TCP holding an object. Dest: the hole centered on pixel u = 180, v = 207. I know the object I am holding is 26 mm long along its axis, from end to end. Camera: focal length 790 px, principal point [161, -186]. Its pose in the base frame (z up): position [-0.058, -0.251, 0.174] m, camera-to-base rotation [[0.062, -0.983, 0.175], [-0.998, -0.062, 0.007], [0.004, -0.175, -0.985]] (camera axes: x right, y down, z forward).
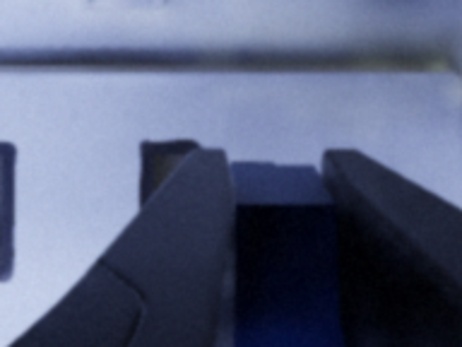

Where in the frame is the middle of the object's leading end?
[259, 223]
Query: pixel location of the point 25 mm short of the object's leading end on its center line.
[287, 302]
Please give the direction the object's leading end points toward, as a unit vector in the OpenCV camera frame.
[0.00, 0.16, 0.99]
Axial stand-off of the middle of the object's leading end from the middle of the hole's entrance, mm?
37.2 mm
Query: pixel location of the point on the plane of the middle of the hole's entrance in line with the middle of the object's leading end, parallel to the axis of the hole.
[234, 157]
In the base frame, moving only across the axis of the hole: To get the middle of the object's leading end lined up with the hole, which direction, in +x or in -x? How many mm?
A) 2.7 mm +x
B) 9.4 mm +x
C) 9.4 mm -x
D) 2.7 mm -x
C
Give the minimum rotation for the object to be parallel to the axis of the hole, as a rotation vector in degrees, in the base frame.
[0, 1, 0]
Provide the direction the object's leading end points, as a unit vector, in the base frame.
[0.01, -0.01, -1.00]
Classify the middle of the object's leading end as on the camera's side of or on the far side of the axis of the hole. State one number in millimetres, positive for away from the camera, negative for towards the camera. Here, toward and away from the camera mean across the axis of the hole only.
-6.3
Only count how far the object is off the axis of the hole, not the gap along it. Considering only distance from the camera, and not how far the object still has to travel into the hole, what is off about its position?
It is too close to the camera
